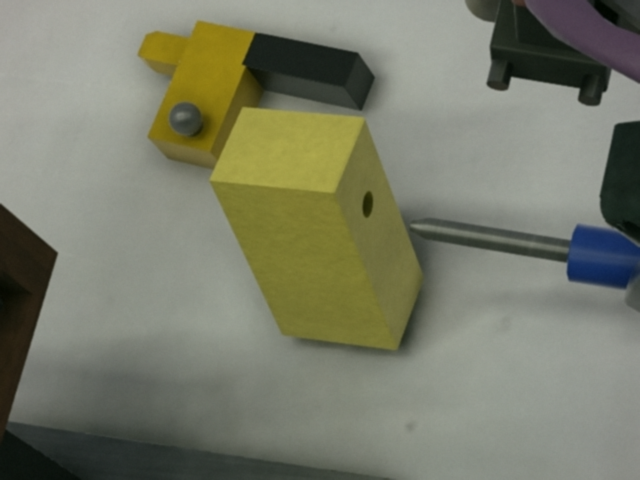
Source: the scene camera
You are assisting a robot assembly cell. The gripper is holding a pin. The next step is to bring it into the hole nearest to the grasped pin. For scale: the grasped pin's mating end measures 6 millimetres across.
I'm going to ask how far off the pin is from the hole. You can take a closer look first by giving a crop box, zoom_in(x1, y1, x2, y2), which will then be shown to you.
zoom_in(310, 90, 560, 340)
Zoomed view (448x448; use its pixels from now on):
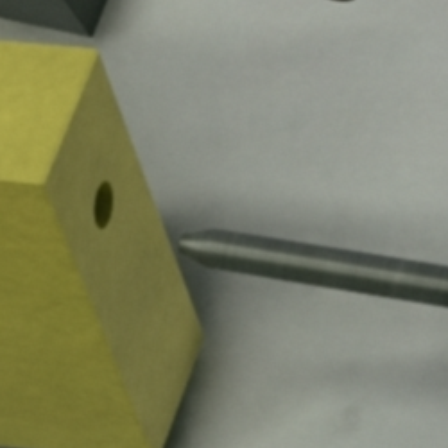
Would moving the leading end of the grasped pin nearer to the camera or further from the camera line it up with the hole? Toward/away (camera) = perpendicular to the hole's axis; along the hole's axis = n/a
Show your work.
Leading end at x=179, y=242, hole at x=103, y=205
Gap along the axis ≈ 13.6 mm
Pushed straight in, it lands at x=94, y=234
Its miss has a component of 6.4 px nearer to the camera
Scale that way ≈ 2.59 px/mm
Offset = 6.4 / 2.59 = 2.5 mm
Final answer: Further
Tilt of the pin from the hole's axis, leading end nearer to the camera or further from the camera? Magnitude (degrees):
8 degrees nearer
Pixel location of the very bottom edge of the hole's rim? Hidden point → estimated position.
x=101, y=229
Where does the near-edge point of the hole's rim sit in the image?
x=94, y=204
